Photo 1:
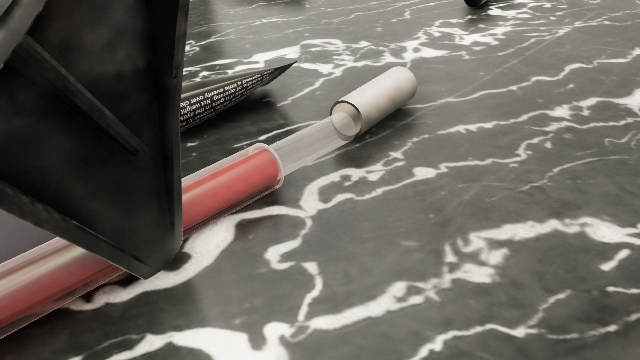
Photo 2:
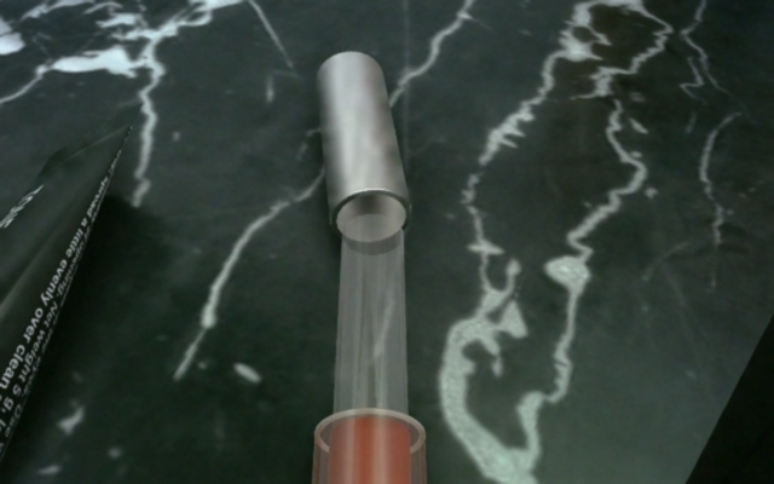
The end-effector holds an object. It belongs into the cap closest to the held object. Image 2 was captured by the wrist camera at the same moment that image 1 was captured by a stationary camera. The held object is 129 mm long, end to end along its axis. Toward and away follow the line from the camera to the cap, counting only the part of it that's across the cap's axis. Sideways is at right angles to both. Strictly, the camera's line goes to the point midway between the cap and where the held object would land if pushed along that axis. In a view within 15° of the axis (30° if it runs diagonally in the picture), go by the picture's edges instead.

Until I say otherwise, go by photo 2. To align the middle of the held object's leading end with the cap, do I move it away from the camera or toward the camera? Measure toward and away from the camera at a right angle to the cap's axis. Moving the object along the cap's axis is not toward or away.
Toward
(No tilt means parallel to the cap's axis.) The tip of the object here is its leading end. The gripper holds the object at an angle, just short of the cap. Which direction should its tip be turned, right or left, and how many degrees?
Left, 7 degrees
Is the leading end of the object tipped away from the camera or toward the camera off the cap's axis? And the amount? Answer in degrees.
Away, 1 degree
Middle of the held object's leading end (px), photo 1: (343, 126)
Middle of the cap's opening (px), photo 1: (346, 119)
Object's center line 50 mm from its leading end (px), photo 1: (234, 182)
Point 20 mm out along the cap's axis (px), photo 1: (312, 141)
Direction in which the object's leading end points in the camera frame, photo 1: [0.67, -0.38, 0.64]
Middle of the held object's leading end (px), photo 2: (372, 235)
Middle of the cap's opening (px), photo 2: (371, 218)
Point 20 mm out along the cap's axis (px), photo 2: (386, 314)
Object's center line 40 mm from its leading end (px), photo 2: (369, 456)
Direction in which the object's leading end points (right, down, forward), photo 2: [0.00, -0.75, 0.66]
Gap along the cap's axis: 1.8 mm
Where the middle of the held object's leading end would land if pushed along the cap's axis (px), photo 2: (371, 227)
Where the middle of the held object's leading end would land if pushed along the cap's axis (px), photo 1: (346, 125)
